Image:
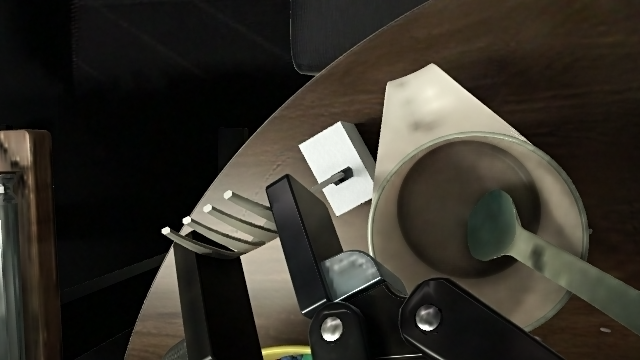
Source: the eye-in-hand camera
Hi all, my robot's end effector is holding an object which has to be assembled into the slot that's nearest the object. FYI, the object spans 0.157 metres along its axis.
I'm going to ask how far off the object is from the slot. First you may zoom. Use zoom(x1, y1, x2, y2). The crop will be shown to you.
zoom(300, 120, 400, 220)
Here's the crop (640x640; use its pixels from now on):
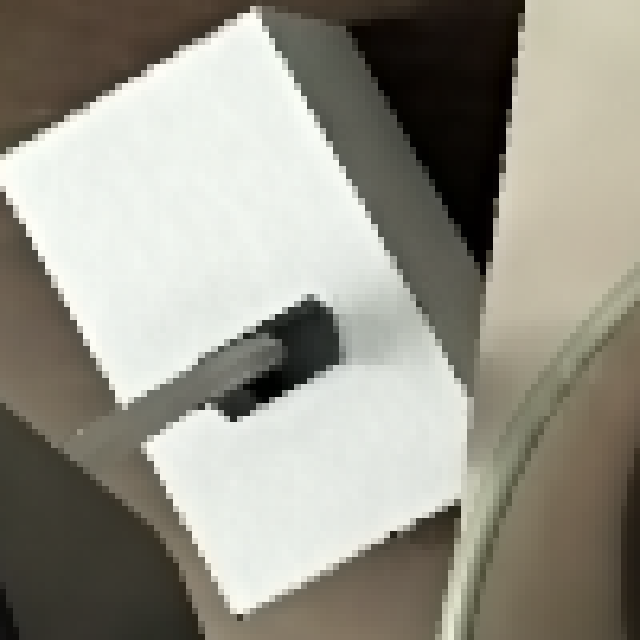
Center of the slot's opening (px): [270, 359]
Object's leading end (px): [232, 372]
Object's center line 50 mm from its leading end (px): [100, 453]
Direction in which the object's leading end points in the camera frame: [0.20, -0.11, 0.97]
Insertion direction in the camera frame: [0.24, -0.06, 0.97]
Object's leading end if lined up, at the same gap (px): [263, 361]
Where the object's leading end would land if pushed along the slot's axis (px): [239, 370]
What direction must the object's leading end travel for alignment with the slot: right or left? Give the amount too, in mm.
Right, 2.6 mm
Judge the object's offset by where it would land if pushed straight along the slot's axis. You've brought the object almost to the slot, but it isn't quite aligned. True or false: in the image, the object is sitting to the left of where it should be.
True
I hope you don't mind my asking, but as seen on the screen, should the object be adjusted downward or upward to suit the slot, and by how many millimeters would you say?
Upward, 0.9 mm
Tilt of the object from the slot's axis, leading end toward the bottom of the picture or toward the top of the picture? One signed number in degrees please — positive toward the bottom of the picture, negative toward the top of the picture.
-3
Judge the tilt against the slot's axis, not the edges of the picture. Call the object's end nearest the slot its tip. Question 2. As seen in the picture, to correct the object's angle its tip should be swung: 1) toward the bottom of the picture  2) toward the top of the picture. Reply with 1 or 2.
1
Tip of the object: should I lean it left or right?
Right.
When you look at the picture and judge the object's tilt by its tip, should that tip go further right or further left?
The tip should go further right.
